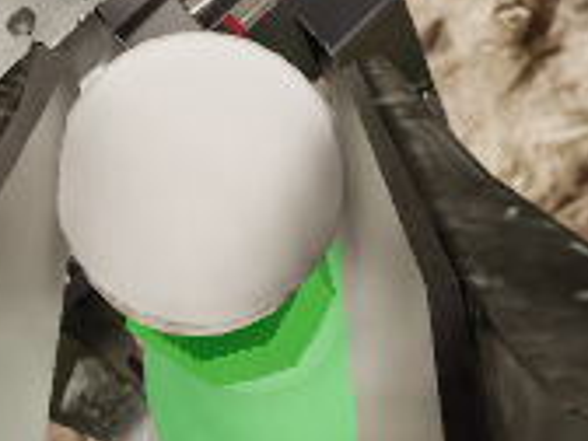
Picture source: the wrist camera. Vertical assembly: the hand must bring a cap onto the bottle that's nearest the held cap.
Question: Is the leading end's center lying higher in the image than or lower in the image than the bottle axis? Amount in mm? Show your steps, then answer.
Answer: Leading end at (197,195), bottle at (215,263)
Gap along the axis ≈ 8.1 mm
Pushed straight on, it lands at (214,211)
Its miss has a component of 52.4 px up in the image
Scale that way ≈ 8.69 px/mm
Offset = 52.4 / 8.69 = 6.0 mm
Answer: Higher, 6.0 mm
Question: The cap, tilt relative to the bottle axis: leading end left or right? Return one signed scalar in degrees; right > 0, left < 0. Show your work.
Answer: Leading end at (197,195)
10 mm back along its center line: (199,180)
If it were straight, that would be at (173,173)
The difference has a component of 25.0 px right
At about 9.19 px/mm, that's 25.0 / 9.19 = 2.7 mm
Its back end leans asin(2.7 / 10) = 16° that way, so its leading end points left
Answer: -16
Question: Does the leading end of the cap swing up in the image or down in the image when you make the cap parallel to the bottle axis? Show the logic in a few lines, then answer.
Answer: Leading end at (197,195)
10 mm back along its center line: (199,180)
If it were straight, that would be at (173,173)
The difference has a component of 7.1 px down in the image
At about 9.42 px/mm, that's 7.1 / 9.42 = 0.8 mm
Its back end leans asin(0.8 / 10) = 5° that way, so its leading end points up in the image
Answer: Down
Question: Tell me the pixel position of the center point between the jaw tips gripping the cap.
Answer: (202,44)
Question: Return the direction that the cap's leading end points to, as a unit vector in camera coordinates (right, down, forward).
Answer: [-0.04, 0.37, 0.93]
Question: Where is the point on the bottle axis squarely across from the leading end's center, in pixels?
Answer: (197,250)
